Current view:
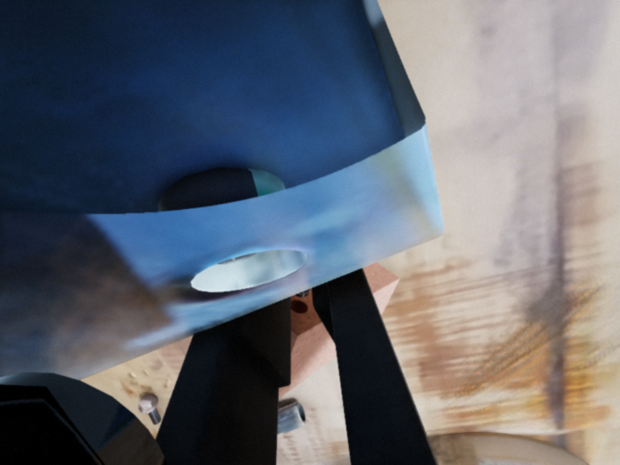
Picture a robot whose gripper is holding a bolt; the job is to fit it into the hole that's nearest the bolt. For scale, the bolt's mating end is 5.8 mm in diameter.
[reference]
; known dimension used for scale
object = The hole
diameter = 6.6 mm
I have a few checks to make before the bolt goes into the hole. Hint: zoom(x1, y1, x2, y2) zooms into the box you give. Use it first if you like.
zoom(250, 250, 350, 350)
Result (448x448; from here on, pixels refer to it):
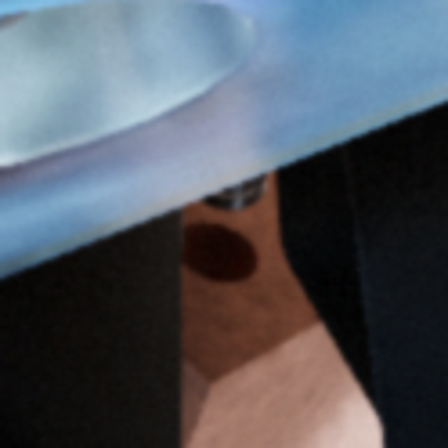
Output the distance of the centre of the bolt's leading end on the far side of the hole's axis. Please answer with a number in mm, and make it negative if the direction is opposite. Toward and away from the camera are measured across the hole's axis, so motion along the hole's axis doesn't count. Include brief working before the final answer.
Leading end at (228, 192), hole at (216, 251)
Gap along the axis ≈ 2.3 mm
Pushed straight in, it lands at (220, 215)
Its miss has a component of 35.3 px further from the camera
Scale that way ≈ 8.33 px/mm
Offset = 35.3 / 8.33 = 4.2 mm
Answer: 4.2
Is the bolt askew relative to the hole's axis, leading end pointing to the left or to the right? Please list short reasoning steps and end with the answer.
Leading end at (228, 192)
10 mm back along its center line: (236, 86)
If it were straight, that would be at (265, 85)
The difference has a component of 26.7 px to the left
At about 13.74 px/mm, that's 26.7 / 13.74 = 1.9 mm
Its back end leans asin(1.9 / 10) = 11° that way, so its leading end points to the right
Answer: right
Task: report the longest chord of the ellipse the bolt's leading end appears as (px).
74 px
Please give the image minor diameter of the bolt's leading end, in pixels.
50 px
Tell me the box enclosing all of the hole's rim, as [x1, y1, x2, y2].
[174, 222, 258, 282]
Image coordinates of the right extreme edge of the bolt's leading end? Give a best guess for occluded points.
(265, 199)
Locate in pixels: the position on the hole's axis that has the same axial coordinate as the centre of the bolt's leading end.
(224, 228)
